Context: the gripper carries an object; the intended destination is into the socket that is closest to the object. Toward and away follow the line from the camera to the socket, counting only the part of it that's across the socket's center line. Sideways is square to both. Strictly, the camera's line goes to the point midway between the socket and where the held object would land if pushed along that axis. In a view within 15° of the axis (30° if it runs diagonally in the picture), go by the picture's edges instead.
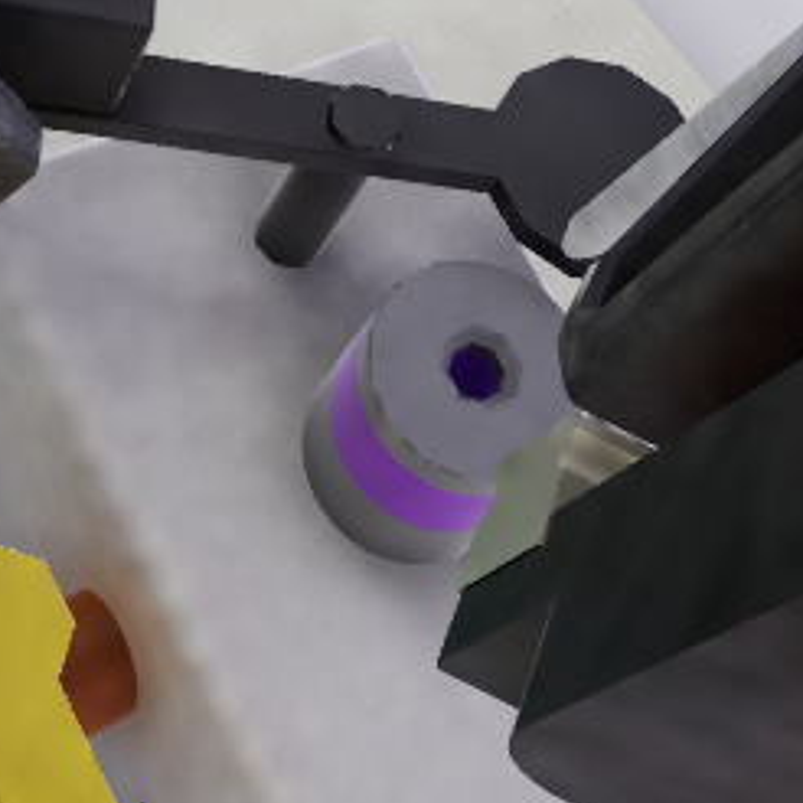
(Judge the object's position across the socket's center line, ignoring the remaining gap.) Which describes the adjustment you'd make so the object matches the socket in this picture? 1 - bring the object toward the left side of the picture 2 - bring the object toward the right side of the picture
2
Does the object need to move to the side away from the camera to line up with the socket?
Yes
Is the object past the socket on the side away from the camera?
No
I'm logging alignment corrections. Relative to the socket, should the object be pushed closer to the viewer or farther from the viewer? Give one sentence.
It should be pushed farther from the viewer.
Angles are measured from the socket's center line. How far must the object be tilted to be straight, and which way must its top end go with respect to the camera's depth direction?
2 degrees, top end away from the camera
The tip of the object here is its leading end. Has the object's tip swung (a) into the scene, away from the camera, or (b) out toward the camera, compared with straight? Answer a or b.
a
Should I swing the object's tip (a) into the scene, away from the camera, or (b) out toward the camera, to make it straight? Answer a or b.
b
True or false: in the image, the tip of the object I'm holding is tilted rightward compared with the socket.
False
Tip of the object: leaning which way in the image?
Left
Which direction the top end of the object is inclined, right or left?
It is inclined to the right.
